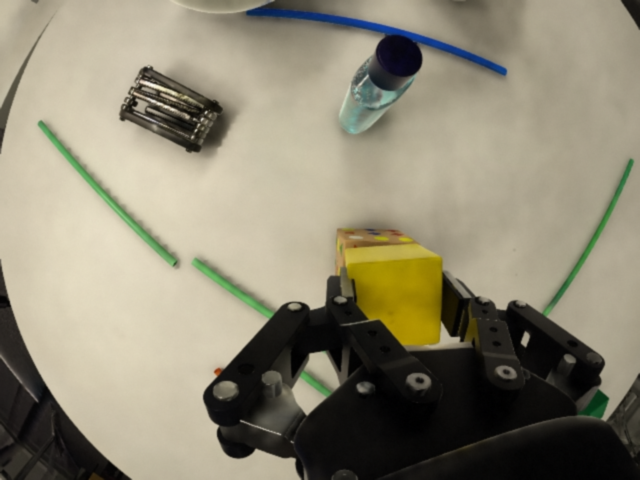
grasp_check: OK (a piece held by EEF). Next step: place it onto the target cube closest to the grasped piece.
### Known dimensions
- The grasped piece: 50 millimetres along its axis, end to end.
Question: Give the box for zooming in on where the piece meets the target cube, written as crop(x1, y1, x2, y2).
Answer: crop(270, 230, 450, 410)
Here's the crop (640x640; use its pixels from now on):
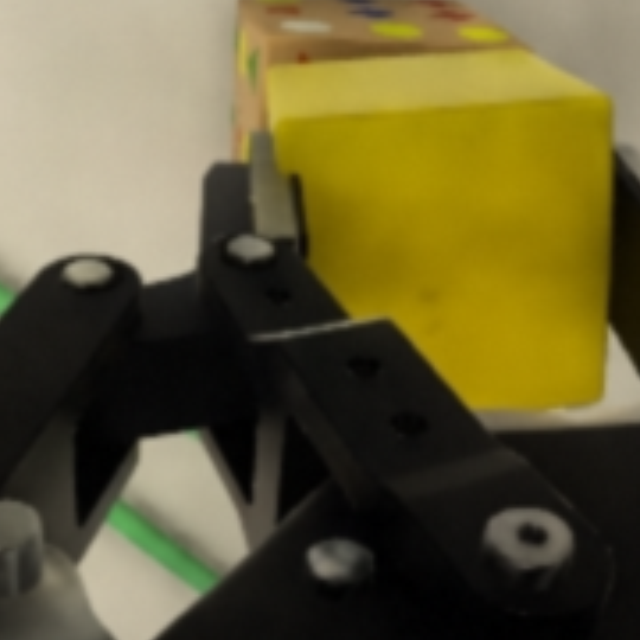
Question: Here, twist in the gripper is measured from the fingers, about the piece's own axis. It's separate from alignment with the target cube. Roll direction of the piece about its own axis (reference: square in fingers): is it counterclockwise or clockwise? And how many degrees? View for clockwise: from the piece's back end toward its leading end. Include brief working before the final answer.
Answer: Across its leading end, its midline runs from x=273, y=192 to x=526, y=172
Square in the fingers, that would run from x=272, y=180 to x=526, y=185
So it's rolled about 6° counterclockwise
Final answer: 6 degrees counterclockwise
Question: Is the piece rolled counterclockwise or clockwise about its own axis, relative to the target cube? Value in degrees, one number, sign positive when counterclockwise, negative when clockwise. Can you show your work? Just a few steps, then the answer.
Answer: Across its leading end, its midline runs from x=273, y=192 to x=526, y=172
Matched to the target cube, that would run from x=273, y=175 to x=525, y=189
So it's rolled about 8° counterclockwise
Final answer: 8
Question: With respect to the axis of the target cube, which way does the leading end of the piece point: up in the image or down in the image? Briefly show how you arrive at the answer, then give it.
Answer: Leading end at x=402, y=183
30 mm back along its center line: x=430, y=233
If it were straight, that would be at x=441, y=243
The difference has a component of 9.9 px up in the image
At about 5.68 px/mm, that's 9.9 / 5.68 = 1.7 mm
Its back end leans asin(1.7 / 30) = 3° that way, so its leading end points down in the image
Final answer: down
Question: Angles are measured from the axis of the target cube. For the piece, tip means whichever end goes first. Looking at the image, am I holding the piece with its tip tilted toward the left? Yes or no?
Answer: No
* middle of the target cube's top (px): x=390, y=177
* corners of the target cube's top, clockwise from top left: x=264, y=34, x=537, y=49, x=499, y=302, x=242, y=298
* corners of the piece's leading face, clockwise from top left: x=265, y=64, x=525, y=46, x=525, y=291, x=279, y=312
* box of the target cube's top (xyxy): [242, 34, 537, 302]
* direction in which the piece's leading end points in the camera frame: [0.05, -0.14, 0.99]
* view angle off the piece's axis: 18 degrees
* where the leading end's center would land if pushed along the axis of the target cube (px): x=397, y=175
